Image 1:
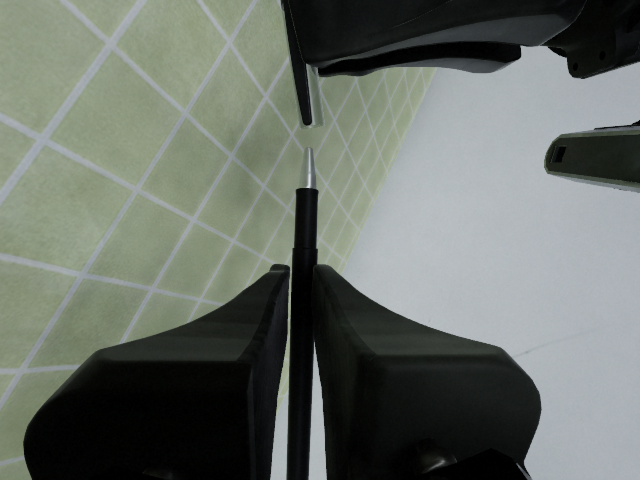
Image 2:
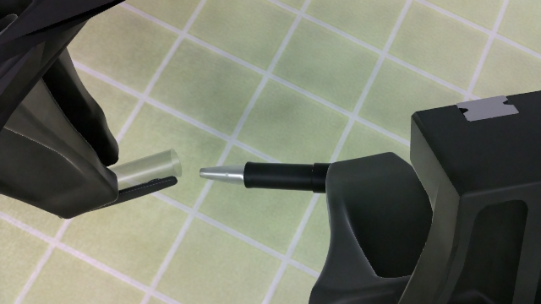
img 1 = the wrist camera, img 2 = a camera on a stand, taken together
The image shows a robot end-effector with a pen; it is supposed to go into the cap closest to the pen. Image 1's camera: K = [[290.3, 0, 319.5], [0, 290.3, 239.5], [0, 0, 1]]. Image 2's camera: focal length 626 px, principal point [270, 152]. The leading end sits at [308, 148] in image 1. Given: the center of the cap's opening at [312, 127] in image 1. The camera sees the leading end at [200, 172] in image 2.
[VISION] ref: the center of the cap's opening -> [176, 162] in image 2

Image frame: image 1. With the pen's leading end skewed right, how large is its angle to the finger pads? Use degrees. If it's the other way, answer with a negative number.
0

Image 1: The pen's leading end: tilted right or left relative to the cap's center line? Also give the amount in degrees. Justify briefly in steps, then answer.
Leading end at [308, 148]
50 mm back along its center line: [303, 284]
If it were straight, that would be at [327, 273]
The difference has a component of 22.7 px left
At about 2.56 px/mm, that's 22.7 / 2.56 = 8.9 mm
Its rear end leans asin(8.9 / 50) = 10° that way, so its leading end points right
Final answer: 10° right

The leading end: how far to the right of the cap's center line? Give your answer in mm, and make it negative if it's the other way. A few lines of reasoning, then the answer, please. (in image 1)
Leading end at [308, 148], cap at [312, 127]
Gap along the axis ≈ 7.6 mm
Pushed straight in, it lands at [305, 126]
Its miss has a component of 6.8 px left
Scale that way ≈ 2.71 px/mm
Offset = 6.8 / 2.71 = 2.5 mm
Final answer: -2.5

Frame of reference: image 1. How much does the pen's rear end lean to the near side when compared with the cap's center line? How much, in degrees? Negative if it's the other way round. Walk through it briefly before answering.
If it were straight, the pen would be seen about 88° from end-on
It's seen about 72° from end-on
Its rear end leans 88 - 72 = 16° to the near side, so its leading end points to the far side
Final answer: 16

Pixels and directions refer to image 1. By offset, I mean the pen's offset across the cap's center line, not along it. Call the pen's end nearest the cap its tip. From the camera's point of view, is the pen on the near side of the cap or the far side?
The near side.

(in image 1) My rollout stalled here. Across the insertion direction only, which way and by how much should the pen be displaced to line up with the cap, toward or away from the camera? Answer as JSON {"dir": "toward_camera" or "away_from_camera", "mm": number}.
{"dir": "away_from_camera", "mm": 5.7}
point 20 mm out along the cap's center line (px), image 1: [319, 180]
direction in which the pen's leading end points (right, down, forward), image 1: [0.03, -1.00, 0.01]
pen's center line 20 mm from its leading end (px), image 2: [261, 175]
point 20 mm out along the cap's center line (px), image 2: [234, 145]
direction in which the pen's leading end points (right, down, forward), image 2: [-0.97, -0.03, 0.23]
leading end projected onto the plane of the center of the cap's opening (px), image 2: [178, 179]
